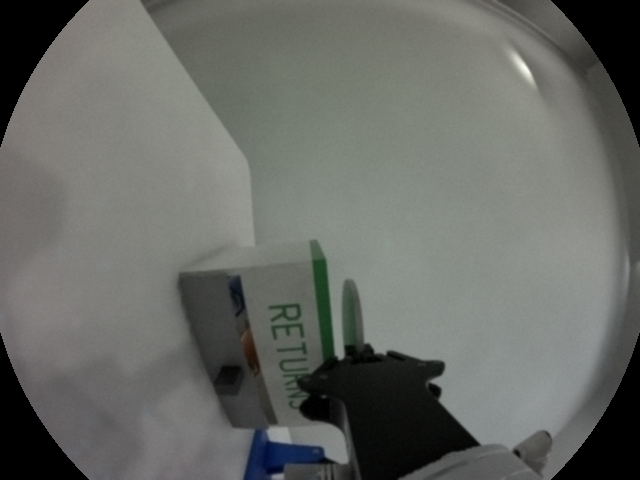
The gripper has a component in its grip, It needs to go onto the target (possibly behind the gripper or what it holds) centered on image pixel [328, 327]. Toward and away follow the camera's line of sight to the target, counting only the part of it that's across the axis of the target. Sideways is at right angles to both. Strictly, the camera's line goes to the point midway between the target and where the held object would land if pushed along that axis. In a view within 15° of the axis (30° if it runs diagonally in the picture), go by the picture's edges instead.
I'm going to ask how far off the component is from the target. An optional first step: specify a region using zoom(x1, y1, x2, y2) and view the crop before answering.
zoom(160, 130, 510, 480)
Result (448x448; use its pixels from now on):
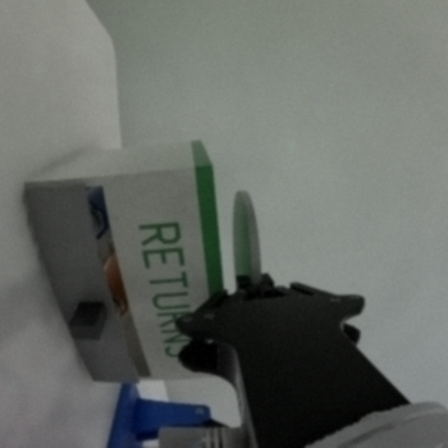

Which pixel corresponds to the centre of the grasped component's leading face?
[240, 257]

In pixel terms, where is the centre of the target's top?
[215, 252]

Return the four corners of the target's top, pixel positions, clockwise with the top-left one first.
[201, 139], [213, 164], [231, 375], [216, 291]

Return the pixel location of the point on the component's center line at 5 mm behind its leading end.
[246, 256]

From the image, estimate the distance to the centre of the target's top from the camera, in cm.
24.6 cm

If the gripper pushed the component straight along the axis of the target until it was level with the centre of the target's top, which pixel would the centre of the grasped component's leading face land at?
[217, 260]

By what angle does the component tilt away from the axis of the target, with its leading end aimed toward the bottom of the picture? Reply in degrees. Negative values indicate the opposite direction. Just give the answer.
-4

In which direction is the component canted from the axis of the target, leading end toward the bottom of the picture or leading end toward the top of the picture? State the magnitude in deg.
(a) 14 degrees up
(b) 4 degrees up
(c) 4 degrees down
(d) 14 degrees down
b

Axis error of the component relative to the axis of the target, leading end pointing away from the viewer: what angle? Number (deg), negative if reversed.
0

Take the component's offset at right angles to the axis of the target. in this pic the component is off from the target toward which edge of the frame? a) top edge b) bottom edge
b

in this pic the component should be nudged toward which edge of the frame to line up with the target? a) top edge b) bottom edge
a
